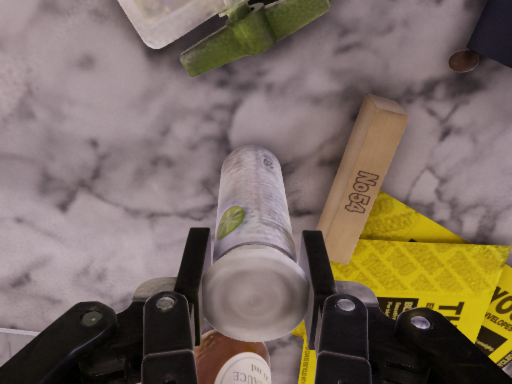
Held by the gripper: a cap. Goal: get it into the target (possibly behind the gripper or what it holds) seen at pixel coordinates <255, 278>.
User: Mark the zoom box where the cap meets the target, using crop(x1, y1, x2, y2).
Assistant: crop(180, 210, 330, 360)
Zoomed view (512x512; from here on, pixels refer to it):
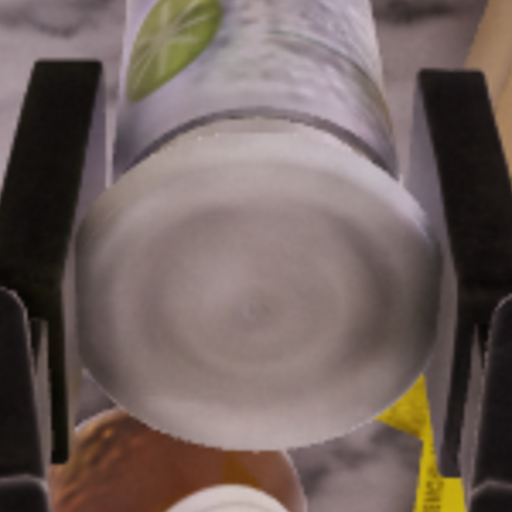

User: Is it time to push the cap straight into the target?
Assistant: No. Move the cap 1.5 mm away from the viewer. Then guide it straight in.

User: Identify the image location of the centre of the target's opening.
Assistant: (257, 232)

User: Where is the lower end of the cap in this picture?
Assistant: (255, 237)

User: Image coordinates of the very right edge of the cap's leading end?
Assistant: (397, 233)

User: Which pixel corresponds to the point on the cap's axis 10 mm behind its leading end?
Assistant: (255, 304)

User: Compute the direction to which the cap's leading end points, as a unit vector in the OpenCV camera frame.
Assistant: [0.00, -0.45, 0.89]

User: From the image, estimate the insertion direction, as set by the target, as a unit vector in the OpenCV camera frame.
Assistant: [-0.02, -0.47, 0.88]

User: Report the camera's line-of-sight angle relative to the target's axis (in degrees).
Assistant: 38°

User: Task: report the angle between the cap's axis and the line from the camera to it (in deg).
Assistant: 37°

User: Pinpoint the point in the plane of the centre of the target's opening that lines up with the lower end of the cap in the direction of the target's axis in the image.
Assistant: (255, 219)
